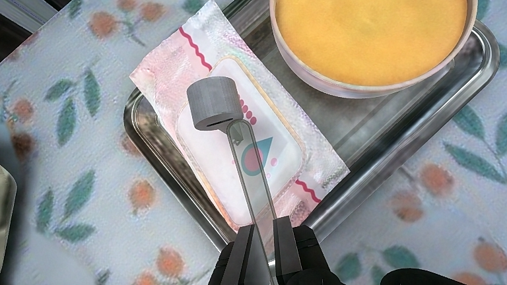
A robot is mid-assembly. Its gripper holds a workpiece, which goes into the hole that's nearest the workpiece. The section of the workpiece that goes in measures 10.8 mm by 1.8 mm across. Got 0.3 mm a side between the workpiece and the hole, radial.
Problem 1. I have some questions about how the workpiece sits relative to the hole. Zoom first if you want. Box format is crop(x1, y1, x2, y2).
crop(190, 90, 300, 200)
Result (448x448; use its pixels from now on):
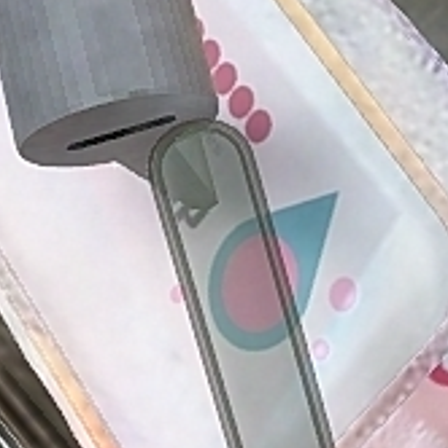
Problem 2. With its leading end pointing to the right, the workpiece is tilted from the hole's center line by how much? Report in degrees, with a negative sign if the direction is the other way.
-1
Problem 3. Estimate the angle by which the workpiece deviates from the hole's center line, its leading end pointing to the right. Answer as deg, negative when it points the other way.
-1
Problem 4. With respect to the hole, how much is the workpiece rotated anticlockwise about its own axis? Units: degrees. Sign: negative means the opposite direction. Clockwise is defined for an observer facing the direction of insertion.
-15
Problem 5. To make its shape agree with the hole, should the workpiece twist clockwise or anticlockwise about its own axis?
anticlockwise
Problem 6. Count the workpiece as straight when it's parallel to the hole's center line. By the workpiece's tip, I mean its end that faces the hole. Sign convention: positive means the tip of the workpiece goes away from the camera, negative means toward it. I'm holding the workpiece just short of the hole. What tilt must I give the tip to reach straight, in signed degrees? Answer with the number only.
10
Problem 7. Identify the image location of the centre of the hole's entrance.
x=121, y=133
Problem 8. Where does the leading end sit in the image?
x=188, y=120
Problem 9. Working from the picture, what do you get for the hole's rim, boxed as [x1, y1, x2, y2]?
[63, 114, 178, 151]
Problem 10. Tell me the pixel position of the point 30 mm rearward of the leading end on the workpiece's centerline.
x=269, y=408
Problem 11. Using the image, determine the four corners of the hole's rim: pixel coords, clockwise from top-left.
x=63, y=146, x=173, y=114, x=178, y=120, x=71, y=151
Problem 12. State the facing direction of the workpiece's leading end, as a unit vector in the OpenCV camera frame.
[-0.27, -0.96, -0.01]
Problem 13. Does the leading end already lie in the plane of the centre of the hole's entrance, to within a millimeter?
yes
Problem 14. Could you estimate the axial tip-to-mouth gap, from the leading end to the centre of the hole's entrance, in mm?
0.5 mm
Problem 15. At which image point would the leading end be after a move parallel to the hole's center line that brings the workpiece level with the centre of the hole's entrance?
x=187, y=115
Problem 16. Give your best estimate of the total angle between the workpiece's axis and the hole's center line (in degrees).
10°
